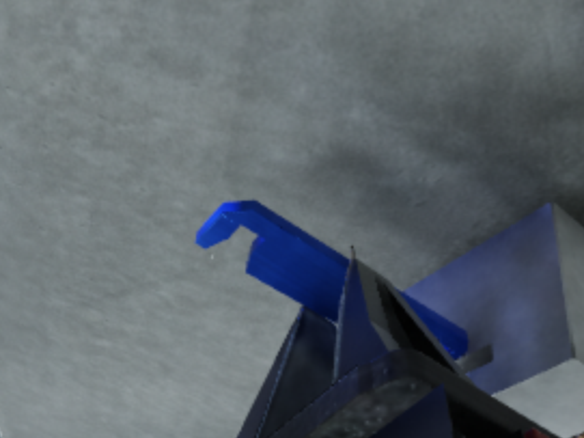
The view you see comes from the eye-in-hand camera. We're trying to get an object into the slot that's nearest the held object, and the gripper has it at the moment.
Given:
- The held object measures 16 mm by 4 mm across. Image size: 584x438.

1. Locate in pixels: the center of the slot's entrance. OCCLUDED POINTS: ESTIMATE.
(467, 363)
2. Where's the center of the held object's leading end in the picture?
(453, 355)
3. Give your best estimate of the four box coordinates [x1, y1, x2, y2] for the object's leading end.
[435, 337, 472, 373]
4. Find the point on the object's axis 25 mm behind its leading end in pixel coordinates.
(386, 317)
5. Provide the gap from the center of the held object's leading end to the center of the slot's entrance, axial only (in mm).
3 mm
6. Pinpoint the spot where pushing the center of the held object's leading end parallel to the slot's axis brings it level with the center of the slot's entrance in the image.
(459, 359)
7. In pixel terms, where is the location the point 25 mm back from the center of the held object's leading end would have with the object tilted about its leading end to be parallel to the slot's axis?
(386, 318)
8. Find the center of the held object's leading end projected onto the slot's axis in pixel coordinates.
(461, 360)
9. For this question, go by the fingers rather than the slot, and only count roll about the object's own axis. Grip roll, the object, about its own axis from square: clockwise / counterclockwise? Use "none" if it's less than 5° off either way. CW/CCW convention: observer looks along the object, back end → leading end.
none
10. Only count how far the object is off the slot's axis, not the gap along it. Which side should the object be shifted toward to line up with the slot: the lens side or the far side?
the lens side
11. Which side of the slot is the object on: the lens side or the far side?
the far side
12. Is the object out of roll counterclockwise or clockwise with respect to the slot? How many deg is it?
Counterclockwise, 12°
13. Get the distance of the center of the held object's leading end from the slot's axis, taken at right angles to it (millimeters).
4 mm
